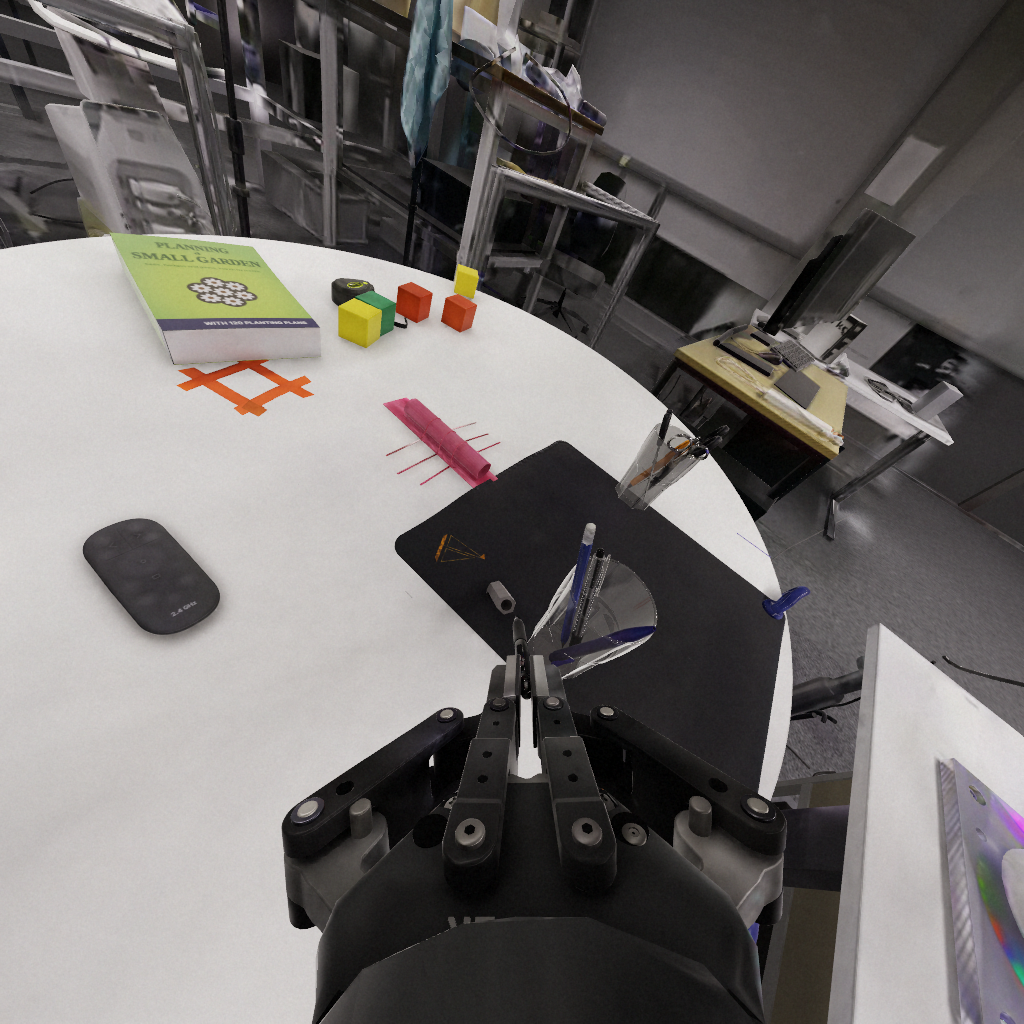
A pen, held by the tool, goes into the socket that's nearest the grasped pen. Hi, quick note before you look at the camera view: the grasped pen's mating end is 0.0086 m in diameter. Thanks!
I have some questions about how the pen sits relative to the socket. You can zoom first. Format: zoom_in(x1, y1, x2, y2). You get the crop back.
zoom_in(470, 550, 570, 650)
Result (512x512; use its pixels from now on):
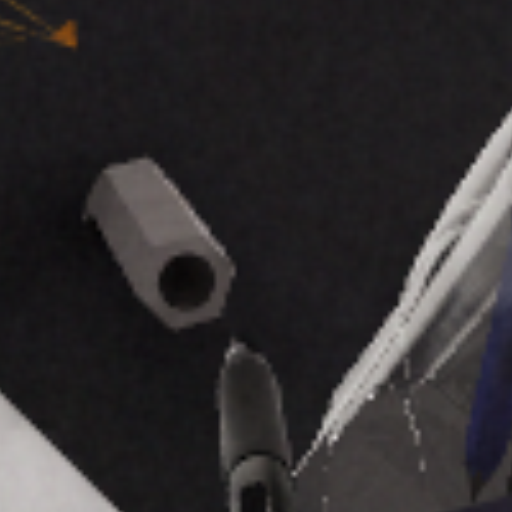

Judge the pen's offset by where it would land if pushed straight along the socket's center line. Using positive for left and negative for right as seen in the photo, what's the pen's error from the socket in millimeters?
-1.6 mm

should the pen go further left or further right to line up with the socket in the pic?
further left

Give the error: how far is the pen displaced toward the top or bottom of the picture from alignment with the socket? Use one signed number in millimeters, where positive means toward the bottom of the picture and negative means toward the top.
-2.0 mm

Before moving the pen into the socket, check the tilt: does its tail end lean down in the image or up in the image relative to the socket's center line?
Up

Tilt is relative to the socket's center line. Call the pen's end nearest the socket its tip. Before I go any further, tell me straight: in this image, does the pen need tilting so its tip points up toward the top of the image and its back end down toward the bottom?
Yes

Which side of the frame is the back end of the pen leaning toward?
Left

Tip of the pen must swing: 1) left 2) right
1
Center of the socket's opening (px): (186, 281)
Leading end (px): (241, 337)
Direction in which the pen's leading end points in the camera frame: [-0.02, 0.01, 1.00]
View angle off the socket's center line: 20 deg
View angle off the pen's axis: 15 deg
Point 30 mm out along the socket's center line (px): (222, 336)

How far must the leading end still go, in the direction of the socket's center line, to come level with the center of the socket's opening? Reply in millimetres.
Hard to tell from this far: probably 25 to 61 mm. A closer look would help.
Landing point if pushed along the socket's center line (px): (195, 270)
